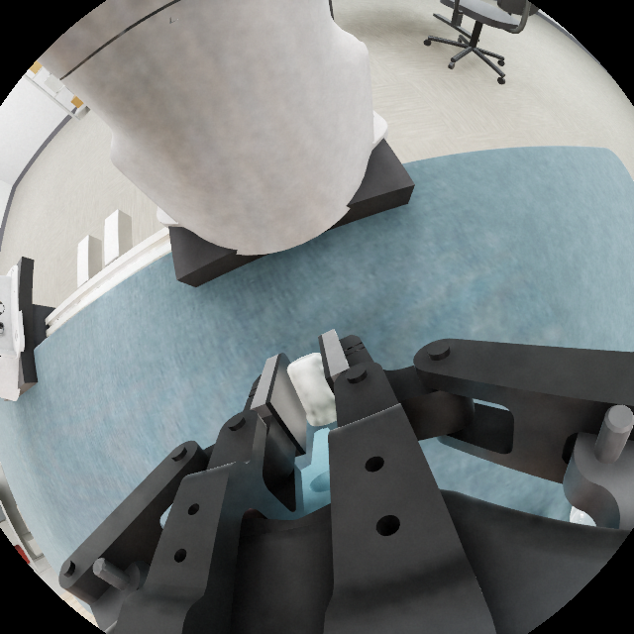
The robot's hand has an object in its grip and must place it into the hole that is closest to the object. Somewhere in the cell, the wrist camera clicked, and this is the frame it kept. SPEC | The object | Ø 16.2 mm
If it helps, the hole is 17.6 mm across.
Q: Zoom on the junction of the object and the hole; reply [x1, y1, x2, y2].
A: [260, 320, 440, 500]
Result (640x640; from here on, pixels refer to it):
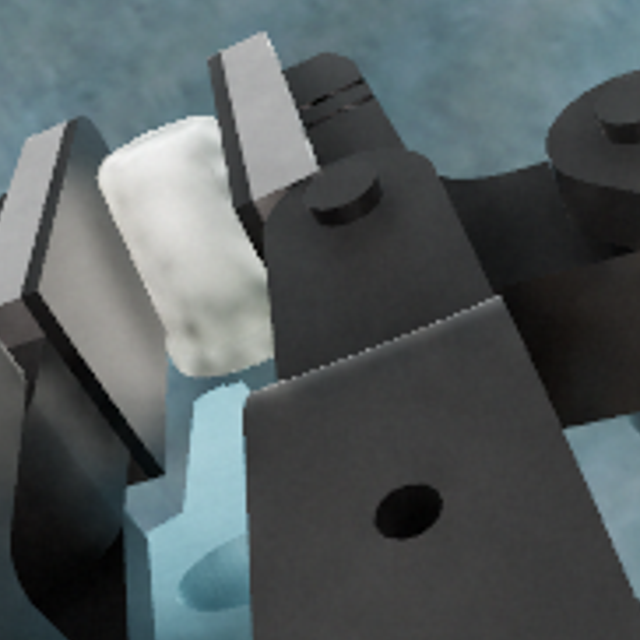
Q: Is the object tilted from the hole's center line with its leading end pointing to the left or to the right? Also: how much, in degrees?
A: Right, 1.9°
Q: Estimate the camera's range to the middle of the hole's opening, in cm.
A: 10.5 cm
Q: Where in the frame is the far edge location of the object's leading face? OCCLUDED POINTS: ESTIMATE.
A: (232, 311)
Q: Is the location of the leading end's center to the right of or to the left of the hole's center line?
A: Right
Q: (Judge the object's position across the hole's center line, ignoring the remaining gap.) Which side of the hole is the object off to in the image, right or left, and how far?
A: Right, 10 mm
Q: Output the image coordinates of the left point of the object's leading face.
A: (177, 368)
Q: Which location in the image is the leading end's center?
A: (247, 334)
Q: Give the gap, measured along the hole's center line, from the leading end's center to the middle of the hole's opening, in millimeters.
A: 24 mm
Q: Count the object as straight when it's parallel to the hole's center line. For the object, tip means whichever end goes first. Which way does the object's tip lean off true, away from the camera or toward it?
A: Away
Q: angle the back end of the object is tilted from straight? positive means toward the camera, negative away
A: +10.4°
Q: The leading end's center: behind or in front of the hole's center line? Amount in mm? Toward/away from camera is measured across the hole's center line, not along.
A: Behind, 2 mm
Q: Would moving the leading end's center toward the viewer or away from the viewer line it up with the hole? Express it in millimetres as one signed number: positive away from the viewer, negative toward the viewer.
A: -2
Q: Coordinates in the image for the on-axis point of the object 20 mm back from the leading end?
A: (167, 167)
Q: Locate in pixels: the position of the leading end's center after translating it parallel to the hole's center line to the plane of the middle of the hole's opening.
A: (332, 518)
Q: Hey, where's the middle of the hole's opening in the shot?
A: (253, 563)
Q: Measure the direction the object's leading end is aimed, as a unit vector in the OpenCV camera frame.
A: [0.41, 0.91, 0.04]
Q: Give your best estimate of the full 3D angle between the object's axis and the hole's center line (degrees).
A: 10.5°
